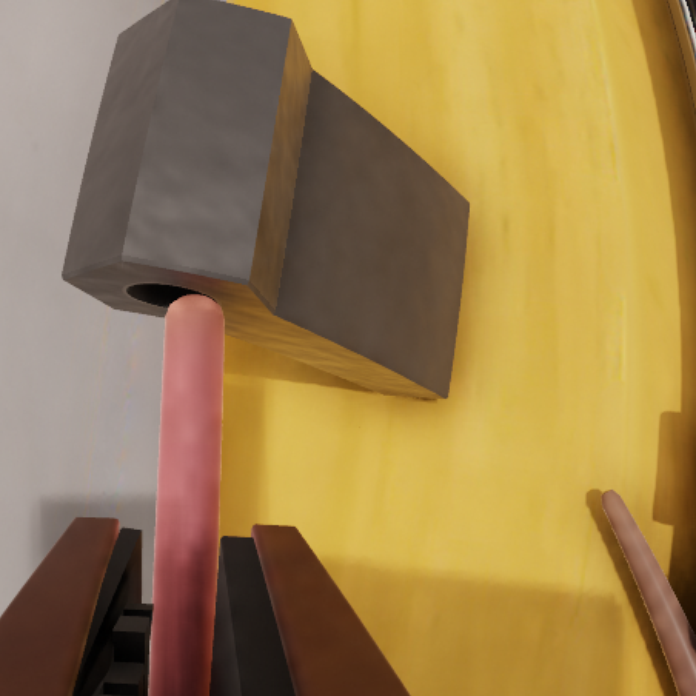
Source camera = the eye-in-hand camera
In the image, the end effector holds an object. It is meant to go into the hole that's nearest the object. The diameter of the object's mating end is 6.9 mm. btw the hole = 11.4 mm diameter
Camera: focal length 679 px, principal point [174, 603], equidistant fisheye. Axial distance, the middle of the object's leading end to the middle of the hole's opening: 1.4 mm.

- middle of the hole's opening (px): [171, 297]
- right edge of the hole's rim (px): [217, 305]
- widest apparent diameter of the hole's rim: 93 px
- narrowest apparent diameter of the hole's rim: 23 px
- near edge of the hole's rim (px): [173, 285]
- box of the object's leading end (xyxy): [169, 288, 222, 308]
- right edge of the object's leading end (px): [222, 300]
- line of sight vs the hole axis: 75°
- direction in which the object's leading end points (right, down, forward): [0.04, -1.00, -0.04]
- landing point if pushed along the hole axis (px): [197, 288]
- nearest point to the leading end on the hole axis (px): [170, 308]

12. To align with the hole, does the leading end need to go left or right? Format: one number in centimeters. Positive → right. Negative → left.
-0.3

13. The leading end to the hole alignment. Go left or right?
left

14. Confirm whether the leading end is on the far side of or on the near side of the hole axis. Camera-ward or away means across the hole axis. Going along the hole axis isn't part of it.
near side

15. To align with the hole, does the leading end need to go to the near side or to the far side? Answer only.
far side

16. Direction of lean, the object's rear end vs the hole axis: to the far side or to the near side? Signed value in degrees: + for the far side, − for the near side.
-9

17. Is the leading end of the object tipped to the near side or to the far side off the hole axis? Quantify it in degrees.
far side, 9°
